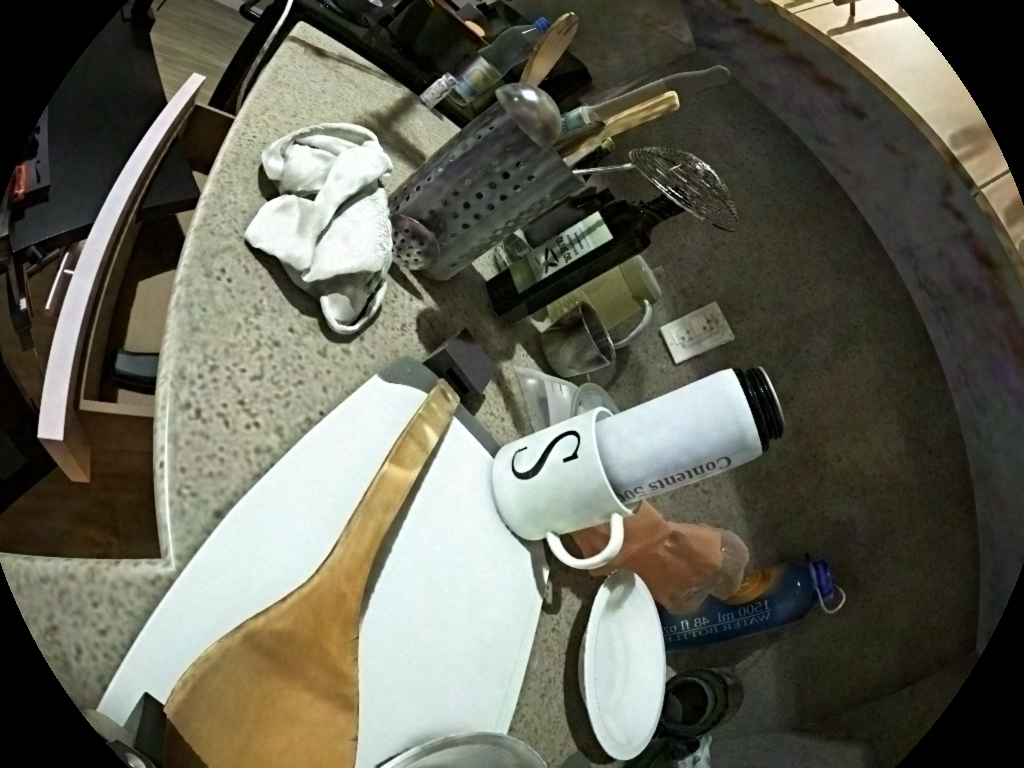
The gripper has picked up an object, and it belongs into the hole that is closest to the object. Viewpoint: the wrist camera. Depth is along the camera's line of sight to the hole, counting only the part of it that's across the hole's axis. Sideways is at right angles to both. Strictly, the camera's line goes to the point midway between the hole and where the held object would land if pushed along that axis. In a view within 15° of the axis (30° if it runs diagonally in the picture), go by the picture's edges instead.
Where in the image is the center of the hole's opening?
(457, 381)
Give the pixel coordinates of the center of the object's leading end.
(449, 389)
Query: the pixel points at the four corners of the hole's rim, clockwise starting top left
(445, 371), (451, 367), (470, 391), (464, 395)
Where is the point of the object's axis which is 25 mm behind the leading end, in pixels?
(442, 401)
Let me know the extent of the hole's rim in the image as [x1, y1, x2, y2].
[445, 367, 470, 395]
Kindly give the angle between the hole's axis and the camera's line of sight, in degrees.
38
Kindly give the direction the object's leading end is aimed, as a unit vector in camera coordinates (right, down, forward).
[0.07, -0.36, 0.93]
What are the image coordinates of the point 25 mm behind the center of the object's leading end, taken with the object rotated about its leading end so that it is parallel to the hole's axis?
(436, 405)
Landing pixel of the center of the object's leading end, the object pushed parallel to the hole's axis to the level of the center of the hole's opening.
(455, 381)
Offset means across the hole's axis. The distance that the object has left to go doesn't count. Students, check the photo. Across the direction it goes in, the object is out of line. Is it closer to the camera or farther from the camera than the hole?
Farther
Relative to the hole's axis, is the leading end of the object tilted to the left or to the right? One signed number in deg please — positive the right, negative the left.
-3
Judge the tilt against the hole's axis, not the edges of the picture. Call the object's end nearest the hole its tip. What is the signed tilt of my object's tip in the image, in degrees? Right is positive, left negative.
-3°
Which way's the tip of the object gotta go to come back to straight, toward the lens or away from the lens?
Toward
